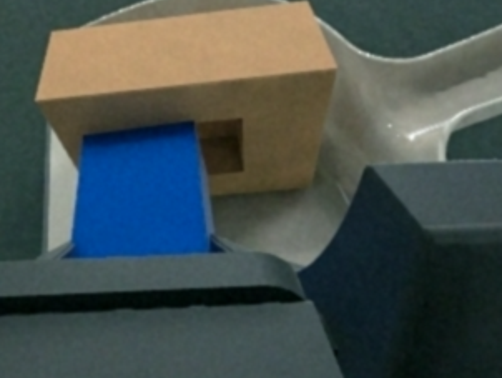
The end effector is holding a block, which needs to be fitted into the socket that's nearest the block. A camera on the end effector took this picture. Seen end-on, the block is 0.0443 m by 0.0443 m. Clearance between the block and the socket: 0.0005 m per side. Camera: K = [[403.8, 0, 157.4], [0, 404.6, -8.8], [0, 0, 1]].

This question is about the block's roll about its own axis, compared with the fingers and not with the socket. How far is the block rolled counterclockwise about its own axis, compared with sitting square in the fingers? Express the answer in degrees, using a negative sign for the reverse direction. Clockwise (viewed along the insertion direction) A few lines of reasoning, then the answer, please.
Across its leading end, its midline runs from (98, 161) to (200, 148)
Square in the fingers, that would run from (96, 155) to (201, 154)
So it's rolled about 12° counterclockwise
=> 12
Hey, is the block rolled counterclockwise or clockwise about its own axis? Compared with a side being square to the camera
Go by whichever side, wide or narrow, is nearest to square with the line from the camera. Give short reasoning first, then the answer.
Across its leading end, its midline runs from (98, 161) to (200, 148)
Square to the camera, that would run from (96, 156) to (201, 153)
So it's rolled about 11° counterclockwise
=> Counterclockwise
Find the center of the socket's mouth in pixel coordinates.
(189, 152)
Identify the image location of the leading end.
(148, 155)
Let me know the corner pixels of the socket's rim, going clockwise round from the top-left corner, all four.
(126, 129), (242, 117), (243, 171), (145, 180)
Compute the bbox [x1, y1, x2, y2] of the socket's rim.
[126, 117, 243, 180]
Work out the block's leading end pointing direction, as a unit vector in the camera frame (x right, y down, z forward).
[-0.03, -0.65, 0.76]
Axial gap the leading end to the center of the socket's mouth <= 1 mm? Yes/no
Yes
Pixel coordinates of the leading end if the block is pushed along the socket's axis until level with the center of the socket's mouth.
(148, 153)
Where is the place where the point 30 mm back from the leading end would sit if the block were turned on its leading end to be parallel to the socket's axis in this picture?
(149, 233)
